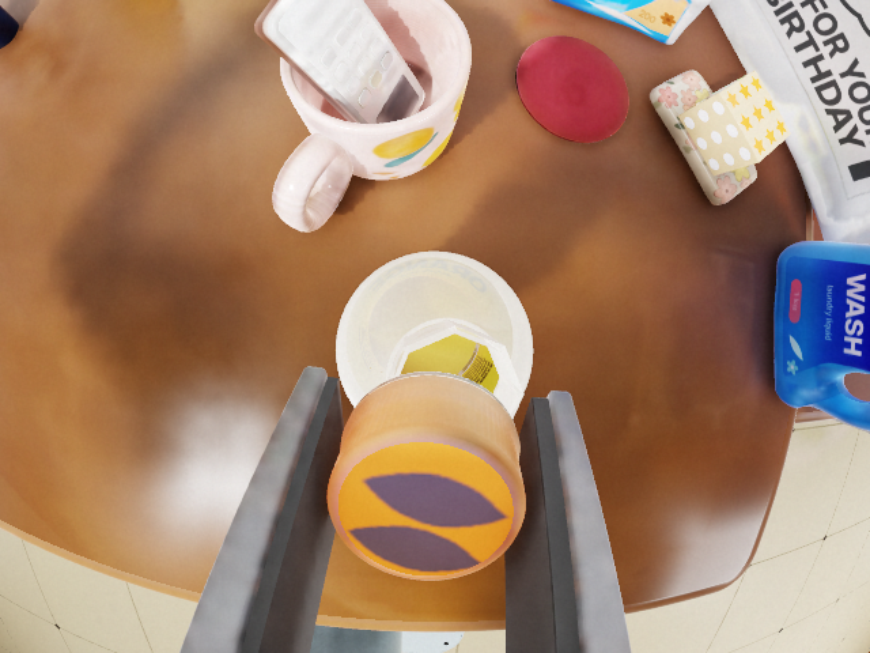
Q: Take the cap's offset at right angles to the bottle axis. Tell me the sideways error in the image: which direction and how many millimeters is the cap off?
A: Left, 7 mm
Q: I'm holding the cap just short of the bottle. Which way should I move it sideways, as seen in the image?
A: Right.
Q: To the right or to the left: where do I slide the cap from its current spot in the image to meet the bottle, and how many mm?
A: To the right, 7 mm
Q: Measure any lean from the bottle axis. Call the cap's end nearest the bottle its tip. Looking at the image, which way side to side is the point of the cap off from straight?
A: Right
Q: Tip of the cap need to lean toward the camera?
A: No
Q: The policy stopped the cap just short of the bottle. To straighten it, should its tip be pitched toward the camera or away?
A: Its tip should be pitched away from the camera.
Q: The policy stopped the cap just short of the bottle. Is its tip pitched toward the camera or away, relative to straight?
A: Its tip is pitched toward the camera.
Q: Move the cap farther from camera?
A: No
